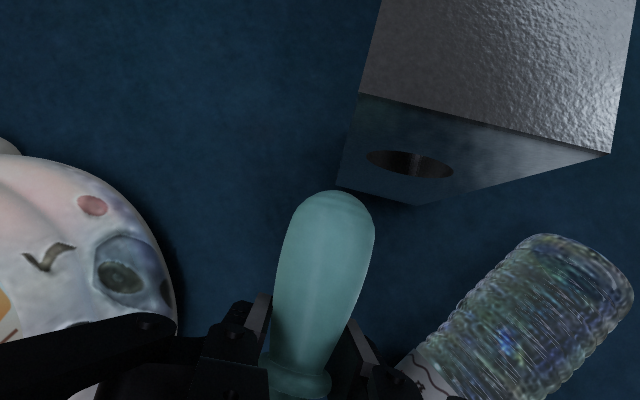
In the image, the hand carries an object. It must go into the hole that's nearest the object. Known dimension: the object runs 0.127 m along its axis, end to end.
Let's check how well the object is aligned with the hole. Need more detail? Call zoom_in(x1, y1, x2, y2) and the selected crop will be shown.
zoom_in(200, 20, 580, 400)
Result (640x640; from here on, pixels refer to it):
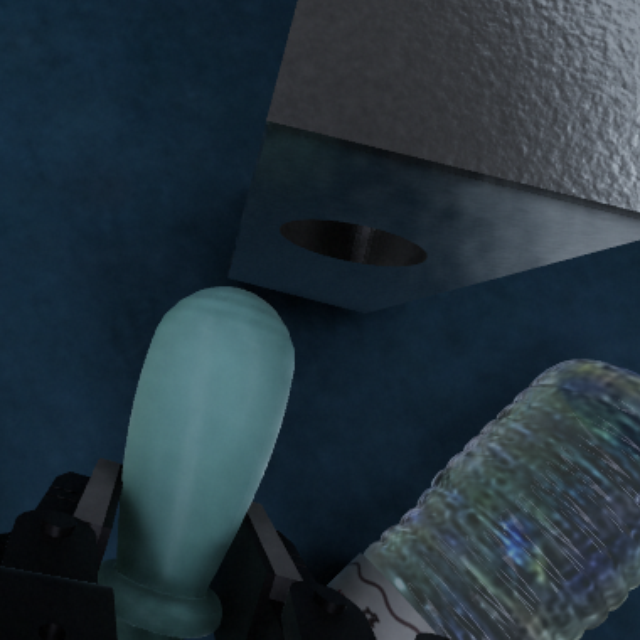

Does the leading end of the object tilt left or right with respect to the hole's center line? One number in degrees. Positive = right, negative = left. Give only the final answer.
-0.4

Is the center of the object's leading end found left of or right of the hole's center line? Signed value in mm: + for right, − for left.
-22.0

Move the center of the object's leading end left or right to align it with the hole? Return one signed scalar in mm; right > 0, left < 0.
22.0

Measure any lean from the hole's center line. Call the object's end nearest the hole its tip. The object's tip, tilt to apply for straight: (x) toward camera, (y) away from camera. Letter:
x

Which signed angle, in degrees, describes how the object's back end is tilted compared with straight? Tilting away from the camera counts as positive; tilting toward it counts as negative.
-8.5°
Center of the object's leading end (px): (240, 290)
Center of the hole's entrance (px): (350, 244)
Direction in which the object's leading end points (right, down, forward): [0.26, -0.93, 0.24]
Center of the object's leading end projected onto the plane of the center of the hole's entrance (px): (257, 221)
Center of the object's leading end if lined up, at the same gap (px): (333, 314)
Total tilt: 8.5°
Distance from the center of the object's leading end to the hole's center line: 22.1 mm
